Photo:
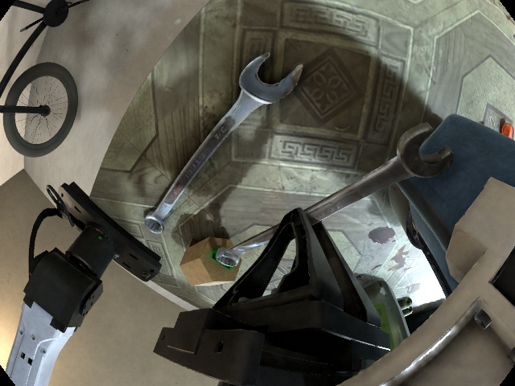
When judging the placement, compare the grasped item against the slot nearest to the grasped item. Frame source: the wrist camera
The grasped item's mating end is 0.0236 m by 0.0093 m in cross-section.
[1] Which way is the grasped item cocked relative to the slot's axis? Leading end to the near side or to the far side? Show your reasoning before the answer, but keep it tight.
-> Leading end at (221, 259)
50 mm back along its center line: (251, 247)
If it were straight, that would be at (254, 247)
The difference has a component of 2.4 px to the near side
At about 0.83 px/mm, that's 2.4 / 0.83 = 2.9 mm
Its tail end leans asin(2.9 / 50) = 3° that way, so its leading end points to the far side
So: Far side
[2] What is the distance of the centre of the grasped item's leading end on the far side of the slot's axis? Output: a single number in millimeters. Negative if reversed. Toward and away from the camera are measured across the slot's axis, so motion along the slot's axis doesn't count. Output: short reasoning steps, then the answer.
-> Leading end at (221, 259), slot at (222, 259)
Gap along the axis ≈ 3.4 mm
Pushed straight in, it lands at (219, 260)
Its miss has a component of 2.6 px to the near side
Scale that way ≈ 0.77 px/mm
Offset = 2.6 / 0.77 = 3.4 mm
So: -3.4
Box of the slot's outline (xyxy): [211, 249, 232, 269]
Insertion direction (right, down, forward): [-0.68, 0.42, 0.61]
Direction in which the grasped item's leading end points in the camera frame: [-0.63, 0.44, 0.64]
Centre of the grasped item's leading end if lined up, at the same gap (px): (224, 258)
